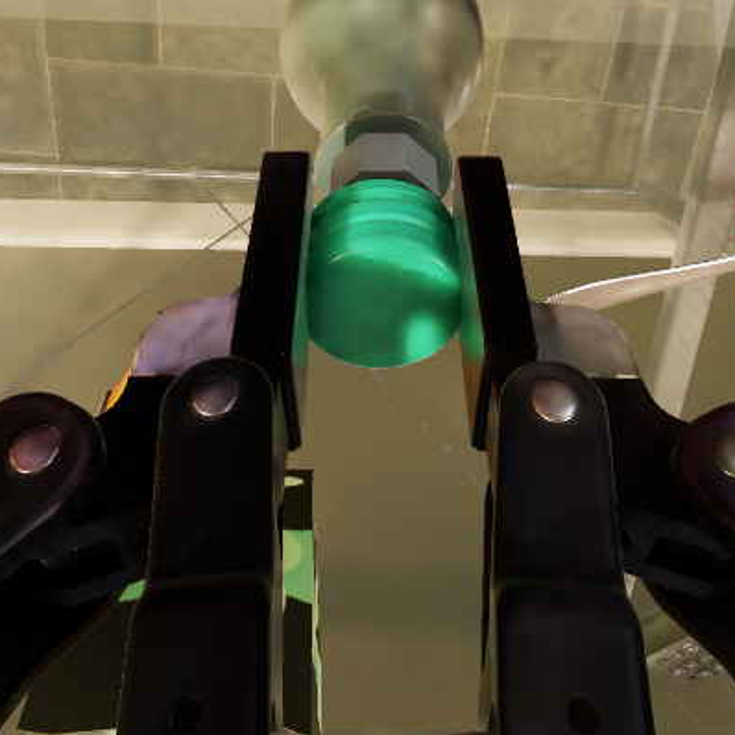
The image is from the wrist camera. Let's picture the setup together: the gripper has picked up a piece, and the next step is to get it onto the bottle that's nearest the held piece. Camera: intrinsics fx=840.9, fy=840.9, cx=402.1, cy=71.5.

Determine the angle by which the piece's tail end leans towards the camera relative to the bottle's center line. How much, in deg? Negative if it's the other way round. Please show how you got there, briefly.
If it were straight, the piece would be seen about 39° from end-on
It's seen about 39° from end-on
Its tail end leans 39 - 39 = 0°
=> 0

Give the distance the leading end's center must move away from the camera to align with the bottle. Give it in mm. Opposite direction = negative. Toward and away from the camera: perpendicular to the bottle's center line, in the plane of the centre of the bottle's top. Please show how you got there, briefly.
Leading end at (379, 242), bottle at (384, 217)
Gap along the axis ≈ 8.8 mm
Pushed straight on, it lands at (379, 209)
Its miss has a component of 7.7 px towards the camera
Scale that way ≈ 4.73 px/mm
Offset = 7.7 / 4.73 = 1.6 mm
=> 1.6

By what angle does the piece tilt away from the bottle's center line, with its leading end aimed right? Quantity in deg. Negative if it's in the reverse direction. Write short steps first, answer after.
Leading end at (379, 242)
10 mm back along its center line: (381, 285)
If it were straight, that would be at (379, 284)
The difference has a component of 1.5 px right
At about 6.62 px/mm, that's 1.5 / 6.62 = 0.2 mm
Its tail end leans asin(0.2 / 10) = 1° that way, so its leading end points left
=> -1

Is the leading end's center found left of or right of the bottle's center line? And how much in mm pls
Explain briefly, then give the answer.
Leading end at (379, 242), bottle at (384, 217)
Gap along the axis ≈ 8.8 mm
Pushed straight on, it lands at (379, 209)
Its miss has a component of 4.2 px left
Scale that way ≈ 5.83 px/mm
Offset = 4.2 / 5.83 = 0.7 mm
=> 0.7 mm left
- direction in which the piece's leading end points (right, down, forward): [-0.05, -0.47, 0.88]
